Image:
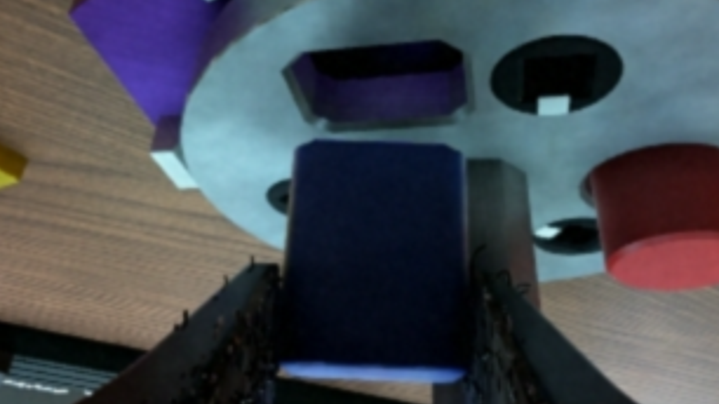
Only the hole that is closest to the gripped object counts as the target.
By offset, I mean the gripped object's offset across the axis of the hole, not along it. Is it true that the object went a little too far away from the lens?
Yes
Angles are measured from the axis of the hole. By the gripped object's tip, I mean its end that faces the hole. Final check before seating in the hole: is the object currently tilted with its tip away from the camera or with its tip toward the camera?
It is tilted with its tip 8.6° toward the camera.
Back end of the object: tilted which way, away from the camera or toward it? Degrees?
Away from the camera, 8.6°
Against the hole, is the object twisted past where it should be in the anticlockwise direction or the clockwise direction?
clockwise
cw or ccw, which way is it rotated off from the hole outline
cw
